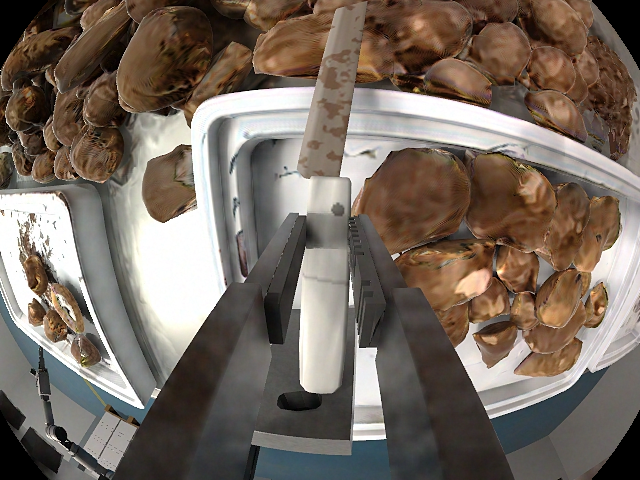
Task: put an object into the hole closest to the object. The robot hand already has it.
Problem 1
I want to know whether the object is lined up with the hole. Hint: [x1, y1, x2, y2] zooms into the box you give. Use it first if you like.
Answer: [230, 250, 440, 460]
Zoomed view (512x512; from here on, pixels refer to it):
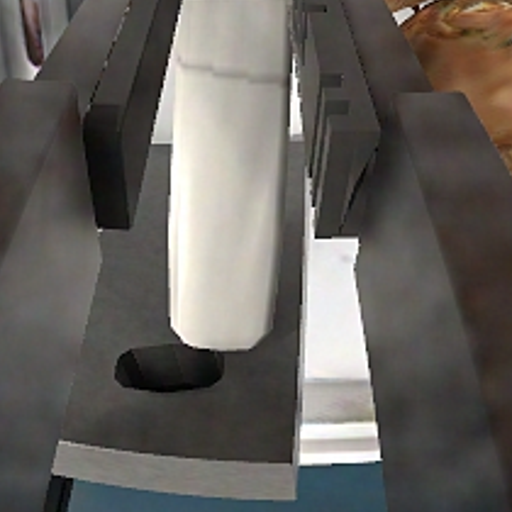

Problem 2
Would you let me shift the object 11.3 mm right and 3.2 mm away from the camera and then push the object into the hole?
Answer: Not yet. That move goes the wrong way. Tilt the object's rear end 13° left and 12° toward the camera, pivoting on its leading end. Move the object 11.3 mm left and 3.2 mm away from the camera. Then push it straight in.
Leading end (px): (220, 344)
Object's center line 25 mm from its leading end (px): (226, 241)
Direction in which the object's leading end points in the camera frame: [-0.05, 0.99, 0.10]
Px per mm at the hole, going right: 4.8

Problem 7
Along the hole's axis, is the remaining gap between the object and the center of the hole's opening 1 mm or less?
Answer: No
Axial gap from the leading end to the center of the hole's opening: 8.6 mm
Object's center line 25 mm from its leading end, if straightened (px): (201, 264)
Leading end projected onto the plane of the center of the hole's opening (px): (225, 366)
